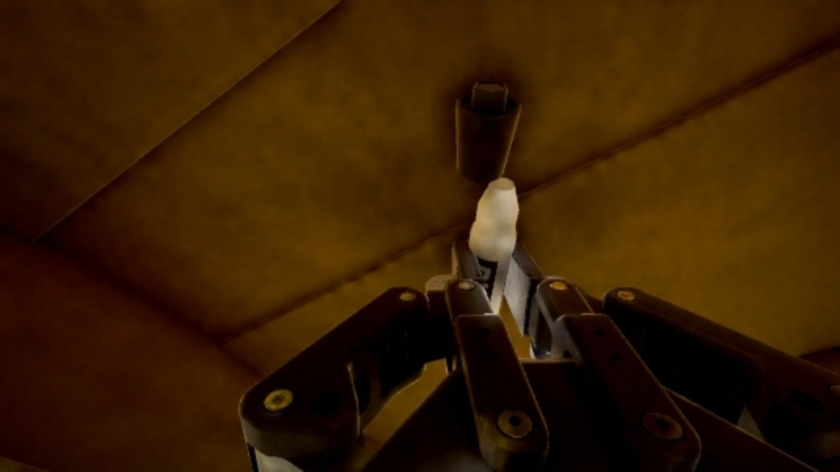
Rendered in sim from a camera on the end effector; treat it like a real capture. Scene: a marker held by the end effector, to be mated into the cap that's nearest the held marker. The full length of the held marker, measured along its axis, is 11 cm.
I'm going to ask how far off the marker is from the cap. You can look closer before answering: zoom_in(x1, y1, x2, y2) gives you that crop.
zoom_in(400, 150, 550, 300)
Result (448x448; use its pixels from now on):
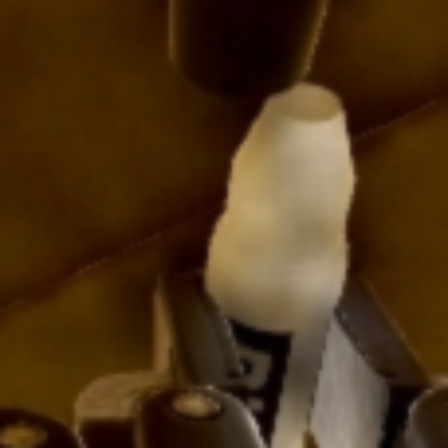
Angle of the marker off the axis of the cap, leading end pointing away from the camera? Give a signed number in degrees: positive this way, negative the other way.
0
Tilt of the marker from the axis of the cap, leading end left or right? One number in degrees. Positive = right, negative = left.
0
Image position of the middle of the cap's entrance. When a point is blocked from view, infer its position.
(238, 60)
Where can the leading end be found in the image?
(305, 102)
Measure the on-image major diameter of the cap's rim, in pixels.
134 px
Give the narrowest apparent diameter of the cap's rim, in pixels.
69 px
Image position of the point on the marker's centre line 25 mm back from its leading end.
(276, 265)
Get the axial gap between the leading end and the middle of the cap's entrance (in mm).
5 mm
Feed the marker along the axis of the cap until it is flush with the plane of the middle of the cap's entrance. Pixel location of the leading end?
(312, 62)
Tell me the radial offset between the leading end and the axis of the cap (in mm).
8 mm
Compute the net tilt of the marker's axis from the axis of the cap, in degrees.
1°
